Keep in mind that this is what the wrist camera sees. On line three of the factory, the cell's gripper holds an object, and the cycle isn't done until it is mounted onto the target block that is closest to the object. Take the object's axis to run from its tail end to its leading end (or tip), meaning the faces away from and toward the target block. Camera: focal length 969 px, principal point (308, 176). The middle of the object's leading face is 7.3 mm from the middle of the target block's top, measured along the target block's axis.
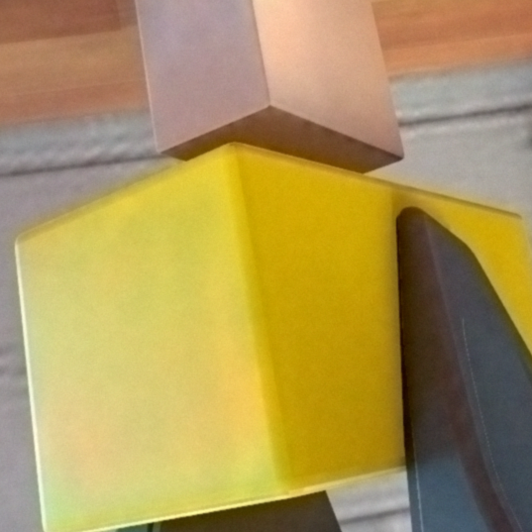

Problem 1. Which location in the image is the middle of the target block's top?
(293, 157)

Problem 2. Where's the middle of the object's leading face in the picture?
(304, 221)

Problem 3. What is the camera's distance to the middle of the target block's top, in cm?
11.1 cm

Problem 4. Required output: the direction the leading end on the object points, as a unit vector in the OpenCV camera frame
[-0.18, -0.94, 0.29]

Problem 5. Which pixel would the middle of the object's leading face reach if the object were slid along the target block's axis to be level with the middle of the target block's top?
(293, 161)

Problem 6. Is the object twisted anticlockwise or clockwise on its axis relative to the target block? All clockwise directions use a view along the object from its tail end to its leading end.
Anticlockwise

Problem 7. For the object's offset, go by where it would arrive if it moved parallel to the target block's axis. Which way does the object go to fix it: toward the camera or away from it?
Toward the camera, 1.5 mm.

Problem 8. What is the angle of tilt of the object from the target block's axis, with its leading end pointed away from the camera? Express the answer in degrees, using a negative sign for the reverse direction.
-1
